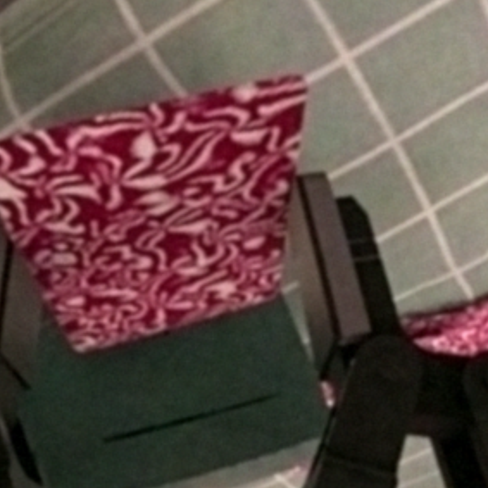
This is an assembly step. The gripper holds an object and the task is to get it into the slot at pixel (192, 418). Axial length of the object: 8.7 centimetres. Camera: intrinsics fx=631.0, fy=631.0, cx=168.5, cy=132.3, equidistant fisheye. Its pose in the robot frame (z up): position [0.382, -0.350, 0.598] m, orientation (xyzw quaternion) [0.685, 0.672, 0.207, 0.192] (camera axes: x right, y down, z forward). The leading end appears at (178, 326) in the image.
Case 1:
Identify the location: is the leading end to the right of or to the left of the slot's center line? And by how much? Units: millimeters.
1 mm left
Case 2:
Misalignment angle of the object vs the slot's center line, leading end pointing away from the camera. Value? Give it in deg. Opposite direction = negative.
+1
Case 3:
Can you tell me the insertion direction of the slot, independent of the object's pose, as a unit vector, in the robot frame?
[0.96, 0.07, -0.26]
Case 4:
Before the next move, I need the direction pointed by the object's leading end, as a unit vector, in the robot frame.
[0.95, 0.08, -0.29]
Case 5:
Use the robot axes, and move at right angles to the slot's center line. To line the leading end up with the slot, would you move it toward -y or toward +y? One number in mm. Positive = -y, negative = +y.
-2
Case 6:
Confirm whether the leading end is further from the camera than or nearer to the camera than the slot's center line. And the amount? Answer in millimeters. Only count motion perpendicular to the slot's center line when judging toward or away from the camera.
16 mm further
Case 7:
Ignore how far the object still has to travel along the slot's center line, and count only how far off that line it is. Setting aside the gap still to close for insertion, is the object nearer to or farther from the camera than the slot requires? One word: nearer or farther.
farther
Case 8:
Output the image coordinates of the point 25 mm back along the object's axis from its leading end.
(170, 285)
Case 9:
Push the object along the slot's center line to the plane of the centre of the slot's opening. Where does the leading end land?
(184, 370)
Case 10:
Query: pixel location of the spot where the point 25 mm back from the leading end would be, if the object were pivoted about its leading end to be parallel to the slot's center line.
(171, 282)
